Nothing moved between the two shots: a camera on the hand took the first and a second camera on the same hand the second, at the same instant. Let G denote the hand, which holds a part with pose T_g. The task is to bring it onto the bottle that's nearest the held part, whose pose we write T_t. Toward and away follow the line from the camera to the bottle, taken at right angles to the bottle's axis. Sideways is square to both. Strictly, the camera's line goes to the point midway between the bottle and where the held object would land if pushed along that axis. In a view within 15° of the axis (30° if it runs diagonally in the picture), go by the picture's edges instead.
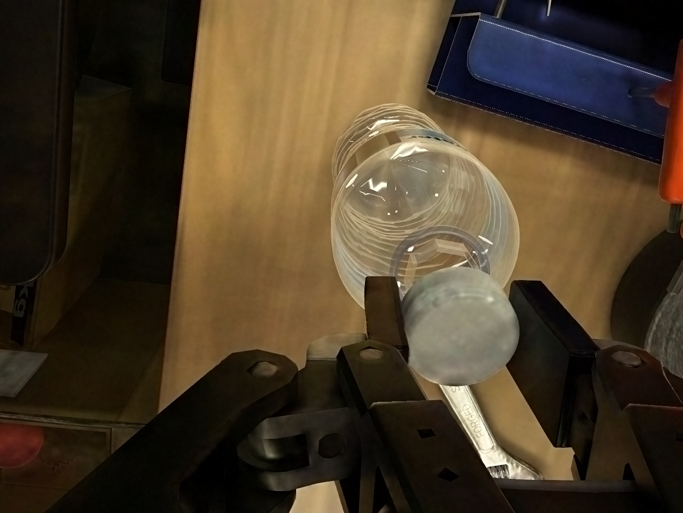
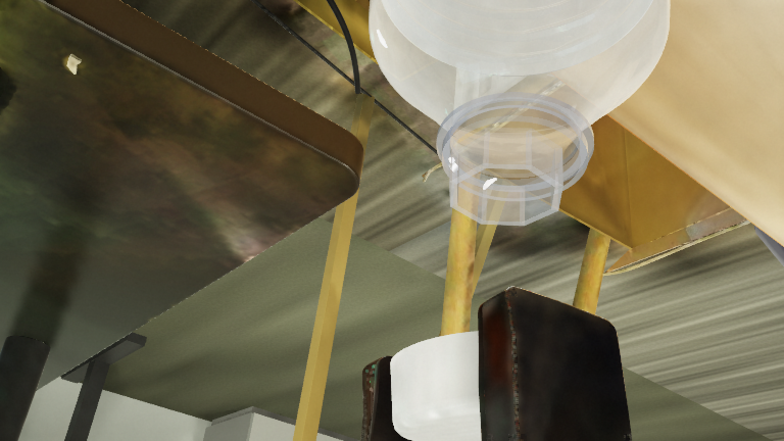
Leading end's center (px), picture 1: [452, 315]
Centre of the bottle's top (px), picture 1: [444, 283]
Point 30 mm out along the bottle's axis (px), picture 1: [461, 328]
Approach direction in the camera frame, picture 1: [0.00, -0.32, 0.95]
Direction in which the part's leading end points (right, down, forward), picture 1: [-0.03, -0.49, 0.87]
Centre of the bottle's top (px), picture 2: [505, 196]
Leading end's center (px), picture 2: [471, 357]
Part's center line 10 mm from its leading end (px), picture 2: [479, 419]
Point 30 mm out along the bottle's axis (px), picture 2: [501, 349]
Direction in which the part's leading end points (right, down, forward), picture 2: [-0.08, -0.88, 0.46]
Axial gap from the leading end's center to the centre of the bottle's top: 32 mm
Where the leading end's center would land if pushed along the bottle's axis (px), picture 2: [479, 195]
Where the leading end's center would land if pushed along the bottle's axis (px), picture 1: [435, 269]
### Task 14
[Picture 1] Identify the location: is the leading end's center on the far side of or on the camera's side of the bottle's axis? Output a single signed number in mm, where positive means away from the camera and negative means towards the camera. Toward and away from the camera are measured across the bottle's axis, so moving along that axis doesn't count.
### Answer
-5
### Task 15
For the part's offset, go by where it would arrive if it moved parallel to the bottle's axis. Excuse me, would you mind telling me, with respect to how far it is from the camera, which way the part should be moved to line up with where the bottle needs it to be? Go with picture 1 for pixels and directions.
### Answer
Farther from the camera
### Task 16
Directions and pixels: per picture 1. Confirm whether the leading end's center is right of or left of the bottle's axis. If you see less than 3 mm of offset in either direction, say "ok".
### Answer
ok
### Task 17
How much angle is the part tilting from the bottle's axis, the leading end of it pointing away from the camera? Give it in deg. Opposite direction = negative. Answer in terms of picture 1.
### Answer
-11
